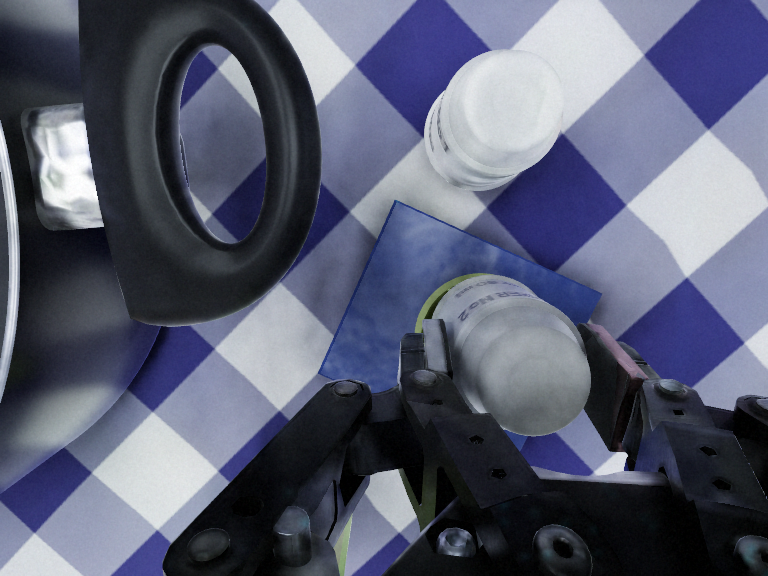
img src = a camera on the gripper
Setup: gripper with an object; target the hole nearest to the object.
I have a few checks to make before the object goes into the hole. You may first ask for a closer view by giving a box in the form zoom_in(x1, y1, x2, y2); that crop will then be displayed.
zoom_in(400, 250, 640, 490)
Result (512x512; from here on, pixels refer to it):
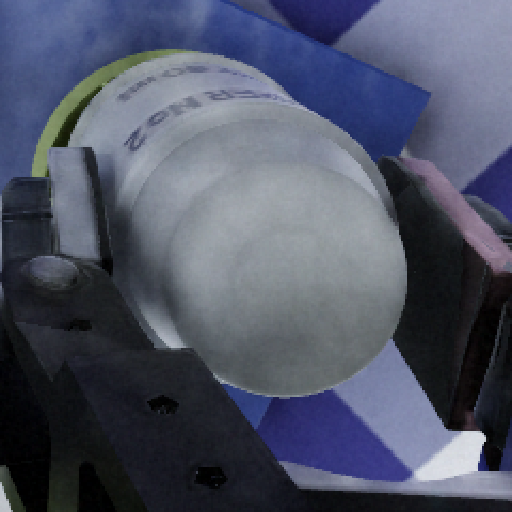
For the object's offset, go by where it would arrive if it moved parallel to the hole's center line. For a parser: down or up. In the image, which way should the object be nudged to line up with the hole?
down
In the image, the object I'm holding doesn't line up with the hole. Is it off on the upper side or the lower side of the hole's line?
upper
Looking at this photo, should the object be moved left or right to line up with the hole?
It should be moved left.
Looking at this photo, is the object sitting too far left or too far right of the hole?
It's sitting too far right.
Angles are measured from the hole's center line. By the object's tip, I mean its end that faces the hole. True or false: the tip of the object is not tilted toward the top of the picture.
True
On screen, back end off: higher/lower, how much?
Higher, 3°
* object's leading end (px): (190, 179)
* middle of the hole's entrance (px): (168, 186)
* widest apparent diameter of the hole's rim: 249 px
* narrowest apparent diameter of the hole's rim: 238 px
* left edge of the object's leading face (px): (62, 178)
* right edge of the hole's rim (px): (293, 187)
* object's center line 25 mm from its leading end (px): (216, 207)
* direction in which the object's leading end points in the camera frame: [0.03, -0.09, 1.00]
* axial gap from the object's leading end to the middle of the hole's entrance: 15 mm
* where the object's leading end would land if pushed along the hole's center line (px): (177, 161)
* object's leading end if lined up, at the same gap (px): (180, 205)
